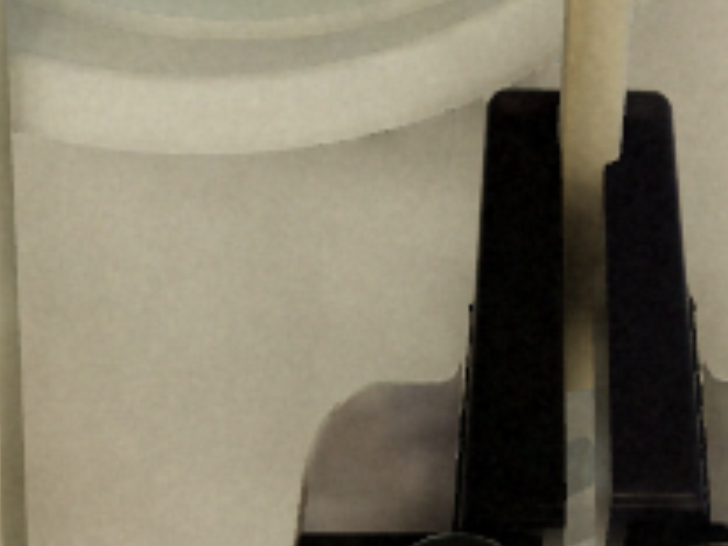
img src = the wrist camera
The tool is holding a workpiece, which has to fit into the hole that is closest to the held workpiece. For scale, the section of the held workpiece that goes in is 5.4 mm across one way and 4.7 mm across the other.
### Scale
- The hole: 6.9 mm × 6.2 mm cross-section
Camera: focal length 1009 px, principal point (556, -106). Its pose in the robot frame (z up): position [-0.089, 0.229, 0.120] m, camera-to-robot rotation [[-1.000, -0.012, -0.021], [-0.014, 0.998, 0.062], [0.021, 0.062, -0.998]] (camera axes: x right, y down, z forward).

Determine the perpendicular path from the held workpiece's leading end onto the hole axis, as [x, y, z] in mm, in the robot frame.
[-0.6, 0.1, 0.2]
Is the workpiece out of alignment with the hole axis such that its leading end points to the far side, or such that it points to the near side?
far side
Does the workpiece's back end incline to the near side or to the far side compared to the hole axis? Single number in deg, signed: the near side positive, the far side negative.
9
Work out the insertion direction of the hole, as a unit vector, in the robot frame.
[0.01, 0.94, -0.34]
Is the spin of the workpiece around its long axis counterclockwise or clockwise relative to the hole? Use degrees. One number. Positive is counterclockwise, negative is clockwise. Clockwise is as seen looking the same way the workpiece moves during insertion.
-21
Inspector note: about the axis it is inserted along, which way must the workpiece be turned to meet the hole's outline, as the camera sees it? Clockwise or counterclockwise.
counterclockwise
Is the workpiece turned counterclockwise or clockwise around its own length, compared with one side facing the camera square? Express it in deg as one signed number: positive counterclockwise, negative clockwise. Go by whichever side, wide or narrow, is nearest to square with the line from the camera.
10
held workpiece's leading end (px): (572, 373)
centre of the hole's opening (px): (573, 466)
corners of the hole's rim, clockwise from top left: (534, 456), (586, 433), (612, 476), (559, 501)
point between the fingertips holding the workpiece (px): (582, 143)
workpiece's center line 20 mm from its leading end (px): (580, 254)
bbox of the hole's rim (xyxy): [534, 433, 612, 501]
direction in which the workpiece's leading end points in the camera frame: [-0.03, 0.84, 0.54]
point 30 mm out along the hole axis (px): (584, 266)
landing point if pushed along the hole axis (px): (568, 465)
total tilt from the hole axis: 9°
